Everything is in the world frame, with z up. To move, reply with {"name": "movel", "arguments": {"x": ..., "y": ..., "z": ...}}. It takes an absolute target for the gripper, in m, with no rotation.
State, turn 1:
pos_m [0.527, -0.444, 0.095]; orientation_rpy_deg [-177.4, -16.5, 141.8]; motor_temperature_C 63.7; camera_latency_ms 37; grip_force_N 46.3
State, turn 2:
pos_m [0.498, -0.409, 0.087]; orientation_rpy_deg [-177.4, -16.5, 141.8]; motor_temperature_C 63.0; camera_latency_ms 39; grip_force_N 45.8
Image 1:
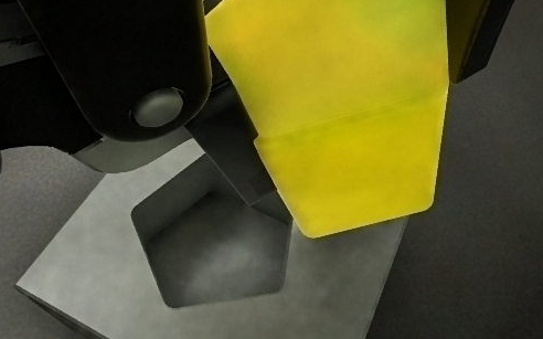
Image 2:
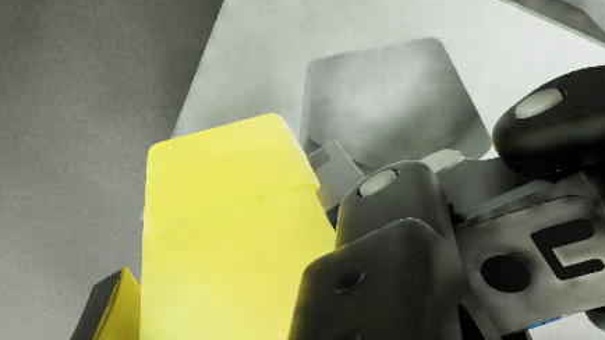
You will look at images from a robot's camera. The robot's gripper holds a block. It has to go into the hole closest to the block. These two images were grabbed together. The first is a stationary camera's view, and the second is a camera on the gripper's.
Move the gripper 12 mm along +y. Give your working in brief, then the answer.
Now at [0.498, -0.409, 0.087]
Move by [0.000, 0.012, 0.000]
x: 0.498 + 0.000 = 0.498
y: -0.409 + 0.012 = -0.397
z: 0.087 + 0.000 = 0.087
Answer: {"name": "movel", "arguments": {"x": 0.498, "y": -0.397, "z": 0.087}}
